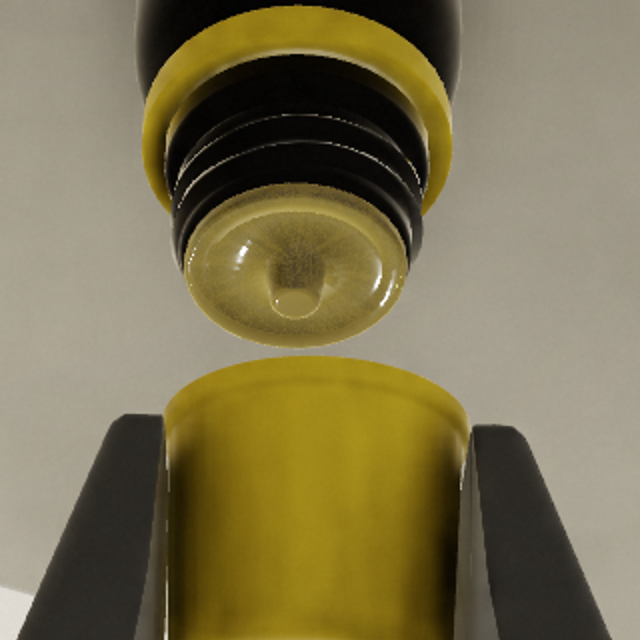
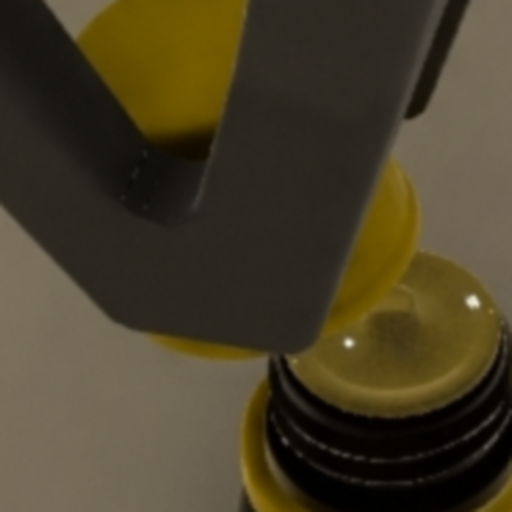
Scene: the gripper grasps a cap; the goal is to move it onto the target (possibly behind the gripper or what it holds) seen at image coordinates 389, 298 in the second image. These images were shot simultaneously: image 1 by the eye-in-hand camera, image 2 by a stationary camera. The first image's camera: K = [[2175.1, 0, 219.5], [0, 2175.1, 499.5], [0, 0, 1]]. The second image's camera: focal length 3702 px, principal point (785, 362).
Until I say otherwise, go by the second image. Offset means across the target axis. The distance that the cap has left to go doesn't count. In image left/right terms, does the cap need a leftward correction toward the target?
No
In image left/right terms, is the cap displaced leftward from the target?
Yes
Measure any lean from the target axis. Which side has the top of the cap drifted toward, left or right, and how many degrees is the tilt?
Left, 13°
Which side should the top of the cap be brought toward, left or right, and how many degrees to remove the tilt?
Right, 13°
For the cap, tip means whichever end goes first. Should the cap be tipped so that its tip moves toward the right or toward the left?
Its tip should move toward the left.
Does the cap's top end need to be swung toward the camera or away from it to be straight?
The top end needs to be swung toward the camera.
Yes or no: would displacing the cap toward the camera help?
Yes
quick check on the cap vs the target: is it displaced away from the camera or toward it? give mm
away from the camera, 1.4 mm
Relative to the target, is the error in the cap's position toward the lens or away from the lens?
Away from the lens
